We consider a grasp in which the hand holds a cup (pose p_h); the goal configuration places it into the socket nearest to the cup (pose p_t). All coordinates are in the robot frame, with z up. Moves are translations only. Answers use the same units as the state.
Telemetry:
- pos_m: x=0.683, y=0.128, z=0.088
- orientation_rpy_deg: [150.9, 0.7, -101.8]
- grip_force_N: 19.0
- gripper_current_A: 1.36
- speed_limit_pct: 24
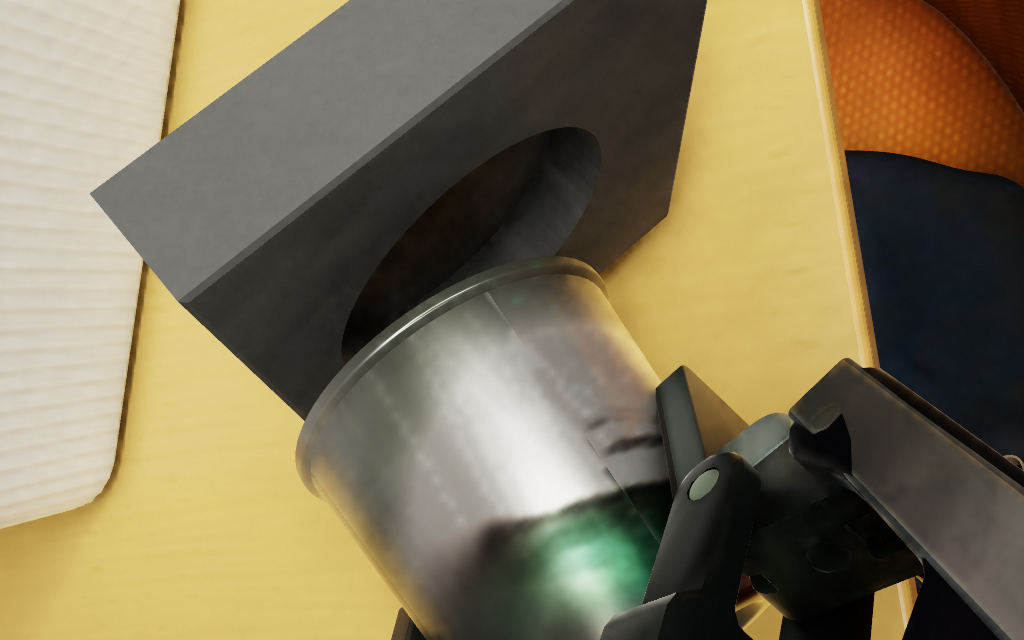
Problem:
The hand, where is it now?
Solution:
x=0.683, y=0.128, z=0.088
